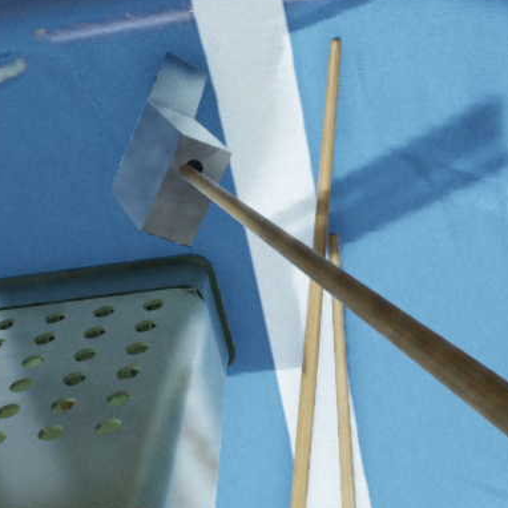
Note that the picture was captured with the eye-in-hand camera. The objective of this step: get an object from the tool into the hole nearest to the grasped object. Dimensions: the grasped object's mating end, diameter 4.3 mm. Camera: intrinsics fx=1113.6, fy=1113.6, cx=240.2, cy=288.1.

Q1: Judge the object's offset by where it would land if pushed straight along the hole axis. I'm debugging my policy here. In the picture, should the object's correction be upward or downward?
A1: Downward
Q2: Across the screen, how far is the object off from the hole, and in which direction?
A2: 4.0 mm to the left
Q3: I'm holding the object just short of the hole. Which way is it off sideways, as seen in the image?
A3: Left.
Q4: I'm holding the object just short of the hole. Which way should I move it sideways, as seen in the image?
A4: Right.
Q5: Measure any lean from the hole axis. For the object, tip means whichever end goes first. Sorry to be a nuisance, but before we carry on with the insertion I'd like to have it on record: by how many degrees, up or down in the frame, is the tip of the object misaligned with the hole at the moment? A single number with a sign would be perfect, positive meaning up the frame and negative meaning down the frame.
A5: -3°
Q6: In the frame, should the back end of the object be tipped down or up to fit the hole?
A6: down
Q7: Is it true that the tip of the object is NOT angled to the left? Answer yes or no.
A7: no
